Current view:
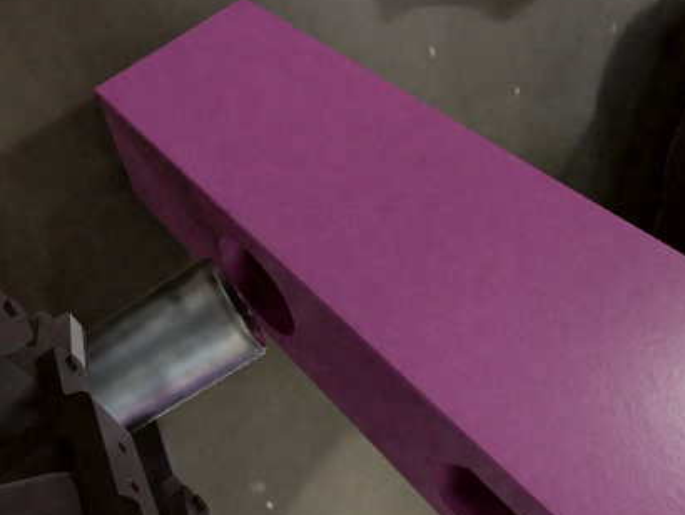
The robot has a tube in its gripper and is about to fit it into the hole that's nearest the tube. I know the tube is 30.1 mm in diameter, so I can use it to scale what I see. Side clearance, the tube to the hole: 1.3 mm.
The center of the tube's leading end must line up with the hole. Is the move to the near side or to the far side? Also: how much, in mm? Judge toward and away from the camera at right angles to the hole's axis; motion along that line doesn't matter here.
4 mm to the far side
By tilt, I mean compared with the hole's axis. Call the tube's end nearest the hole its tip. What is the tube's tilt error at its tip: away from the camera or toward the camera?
The tip is off by 21° toward the camera.
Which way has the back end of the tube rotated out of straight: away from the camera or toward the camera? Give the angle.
Away from the camera, 21°
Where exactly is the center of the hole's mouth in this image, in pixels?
(255, 287)
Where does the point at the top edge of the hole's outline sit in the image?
(220, 239)
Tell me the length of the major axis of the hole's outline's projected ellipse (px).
120
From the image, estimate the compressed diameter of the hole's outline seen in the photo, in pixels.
33
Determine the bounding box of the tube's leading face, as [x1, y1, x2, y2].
[206, 254, 268, 351]
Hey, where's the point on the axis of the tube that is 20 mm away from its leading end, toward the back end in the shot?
(175, 341)
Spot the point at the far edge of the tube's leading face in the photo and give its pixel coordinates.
(243, 299)
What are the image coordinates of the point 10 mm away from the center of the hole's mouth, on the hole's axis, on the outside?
(226, 308)
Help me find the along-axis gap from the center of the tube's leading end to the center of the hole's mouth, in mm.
8
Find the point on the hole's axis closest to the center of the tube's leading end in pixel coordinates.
(233, 303)
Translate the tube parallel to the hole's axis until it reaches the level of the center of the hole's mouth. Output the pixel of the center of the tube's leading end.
(260, 286)
